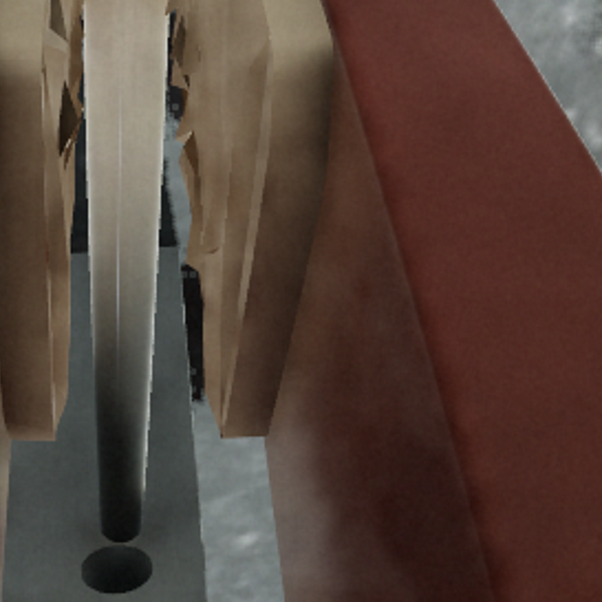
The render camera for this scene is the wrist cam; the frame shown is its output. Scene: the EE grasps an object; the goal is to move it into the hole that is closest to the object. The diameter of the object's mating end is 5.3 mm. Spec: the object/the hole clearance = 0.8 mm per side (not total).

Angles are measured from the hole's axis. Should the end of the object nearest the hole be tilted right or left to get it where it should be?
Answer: right
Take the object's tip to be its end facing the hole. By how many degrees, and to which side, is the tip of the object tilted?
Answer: 4° to the left
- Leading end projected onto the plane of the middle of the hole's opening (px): [120, 536]
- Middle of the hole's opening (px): [116, 569]
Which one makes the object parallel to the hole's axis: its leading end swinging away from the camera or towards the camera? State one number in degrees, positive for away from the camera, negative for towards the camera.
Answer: -9
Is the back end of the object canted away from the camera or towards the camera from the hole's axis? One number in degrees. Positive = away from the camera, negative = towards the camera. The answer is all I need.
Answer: -9
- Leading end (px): [120, 534]
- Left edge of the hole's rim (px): [80, 573]
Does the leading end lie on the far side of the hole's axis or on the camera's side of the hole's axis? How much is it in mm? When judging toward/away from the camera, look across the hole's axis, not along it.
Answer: Far side, 4.6 mm
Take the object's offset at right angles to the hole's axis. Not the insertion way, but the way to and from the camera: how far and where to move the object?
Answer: 4.6 mm closer to the camera
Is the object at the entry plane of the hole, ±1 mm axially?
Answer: Yes
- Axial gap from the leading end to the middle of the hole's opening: 0.3 mm
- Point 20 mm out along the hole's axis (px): [95, 419]
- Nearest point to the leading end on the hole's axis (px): [116, 566]
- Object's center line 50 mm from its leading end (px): [124, 128]
